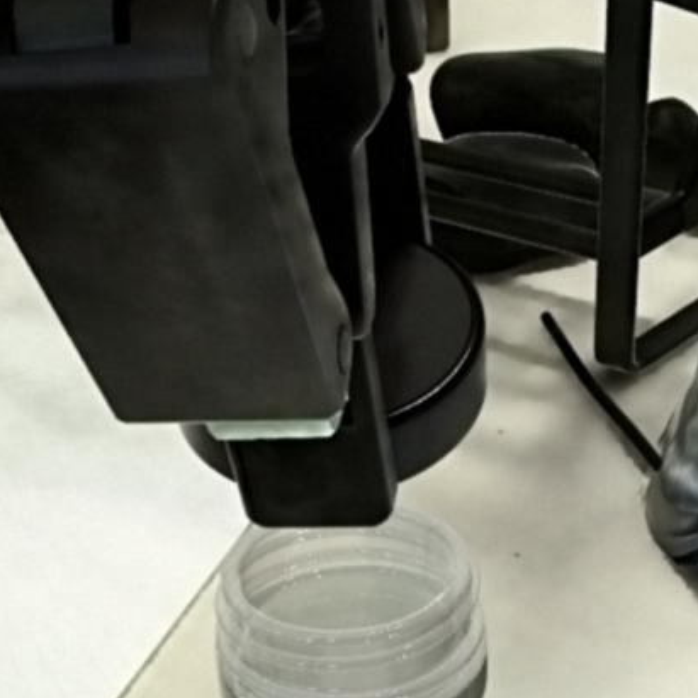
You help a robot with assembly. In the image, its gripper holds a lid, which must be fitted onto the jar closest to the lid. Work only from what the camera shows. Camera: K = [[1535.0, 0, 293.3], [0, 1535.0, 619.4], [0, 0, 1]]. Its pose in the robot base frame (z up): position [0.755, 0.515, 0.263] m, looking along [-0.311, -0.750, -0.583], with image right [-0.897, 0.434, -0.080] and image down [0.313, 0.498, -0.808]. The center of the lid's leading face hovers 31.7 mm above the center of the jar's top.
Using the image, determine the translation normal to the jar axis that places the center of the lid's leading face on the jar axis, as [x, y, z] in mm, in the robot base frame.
[1.2, 3.5, 0.0]
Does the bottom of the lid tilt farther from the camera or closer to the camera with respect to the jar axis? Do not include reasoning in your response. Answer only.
farther
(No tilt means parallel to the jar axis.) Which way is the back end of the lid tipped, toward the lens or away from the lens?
Toward the lens
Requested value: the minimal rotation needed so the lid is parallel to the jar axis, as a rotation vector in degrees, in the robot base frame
[13, -8, 0]
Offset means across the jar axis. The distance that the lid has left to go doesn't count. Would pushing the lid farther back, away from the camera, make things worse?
Yes
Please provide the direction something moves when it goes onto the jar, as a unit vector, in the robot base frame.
[0.00, 0.00, -1.00]
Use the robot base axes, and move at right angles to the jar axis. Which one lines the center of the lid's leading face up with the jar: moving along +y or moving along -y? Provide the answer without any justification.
+y
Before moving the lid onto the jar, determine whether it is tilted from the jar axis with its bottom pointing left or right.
right
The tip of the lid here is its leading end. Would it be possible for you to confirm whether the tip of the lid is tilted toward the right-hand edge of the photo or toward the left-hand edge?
It is tilted toward the right-hand edge.
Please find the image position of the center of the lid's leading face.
(329, 385)
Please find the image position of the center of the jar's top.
(344, 563)
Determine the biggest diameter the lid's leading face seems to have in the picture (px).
313
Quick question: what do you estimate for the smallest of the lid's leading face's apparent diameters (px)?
213
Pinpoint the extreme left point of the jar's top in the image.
(218, 572)
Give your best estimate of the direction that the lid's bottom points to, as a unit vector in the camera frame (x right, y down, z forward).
[0.10, 0.62, 0.78]
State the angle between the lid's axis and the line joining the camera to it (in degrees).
47
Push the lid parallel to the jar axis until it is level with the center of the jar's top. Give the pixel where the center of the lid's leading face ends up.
(341, 551)
